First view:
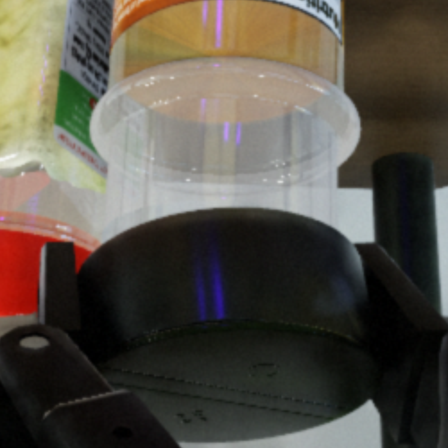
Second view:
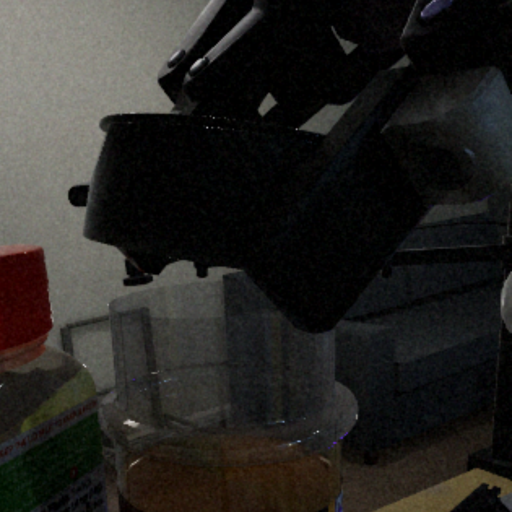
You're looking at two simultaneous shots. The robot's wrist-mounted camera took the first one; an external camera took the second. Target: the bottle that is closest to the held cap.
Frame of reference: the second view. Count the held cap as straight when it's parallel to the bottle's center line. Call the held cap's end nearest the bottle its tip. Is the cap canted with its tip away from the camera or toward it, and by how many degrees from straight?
Tip toward the camera, 3°
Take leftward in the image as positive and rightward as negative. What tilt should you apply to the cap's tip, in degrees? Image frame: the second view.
-13°
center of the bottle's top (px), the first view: (221,150)
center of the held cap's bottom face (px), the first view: (214,285)
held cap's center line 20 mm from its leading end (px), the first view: (224,381)
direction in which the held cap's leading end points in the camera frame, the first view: [0.00, -0.85, 0.52]
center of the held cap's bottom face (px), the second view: (214,256)
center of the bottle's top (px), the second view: (222,391)
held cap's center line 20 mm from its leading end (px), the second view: (234,154)
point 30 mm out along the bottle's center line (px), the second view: (216,251)
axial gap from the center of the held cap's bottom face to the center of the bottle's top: 29 mm
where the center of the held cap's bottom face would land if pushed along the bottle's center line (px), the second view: (220,391)
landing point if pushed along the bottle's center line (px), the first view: (219,151)
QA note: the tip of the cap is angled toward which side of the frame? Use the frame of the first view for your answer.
Left
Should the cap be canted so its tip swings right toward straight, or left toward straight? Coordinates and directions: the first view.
Right
